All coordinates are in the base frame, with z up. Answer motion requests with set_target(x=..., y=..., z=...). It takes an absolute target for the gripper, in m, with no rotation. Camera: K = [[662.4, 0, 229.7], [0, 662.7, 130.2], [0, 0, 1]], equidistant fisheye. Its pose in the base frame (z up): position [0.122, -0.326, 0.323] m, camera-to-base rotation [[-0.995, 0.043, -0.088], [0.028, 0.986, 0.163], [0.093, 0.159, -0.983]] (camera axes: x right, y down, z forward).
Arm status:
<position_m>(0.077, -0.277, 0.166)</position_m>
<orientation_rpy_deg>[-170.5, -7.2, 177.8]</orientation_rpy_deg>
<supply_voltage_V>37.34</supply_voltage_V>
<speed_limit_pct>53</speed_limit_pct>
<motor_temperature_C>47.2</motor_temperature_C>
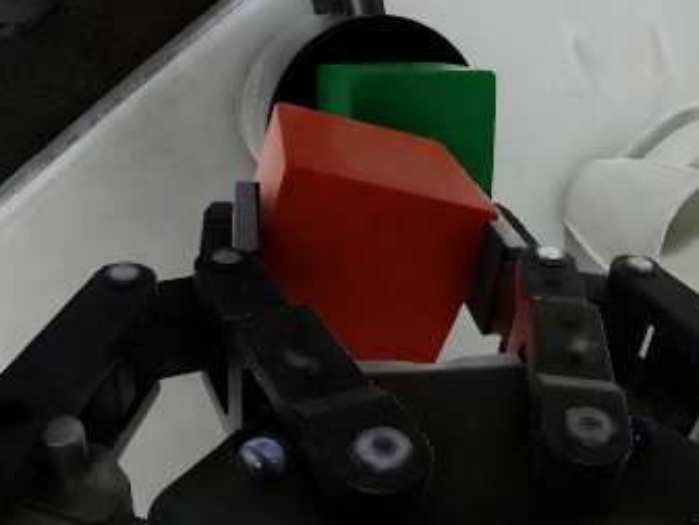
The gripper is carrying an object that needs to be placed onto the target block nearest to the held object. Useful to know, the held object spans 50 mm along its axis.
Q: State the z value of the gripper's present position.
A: 0.166
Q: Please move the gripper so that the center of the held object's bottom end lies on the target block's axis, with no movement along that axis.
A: set_target(x=0.045, y=-0.288, z=0.166)
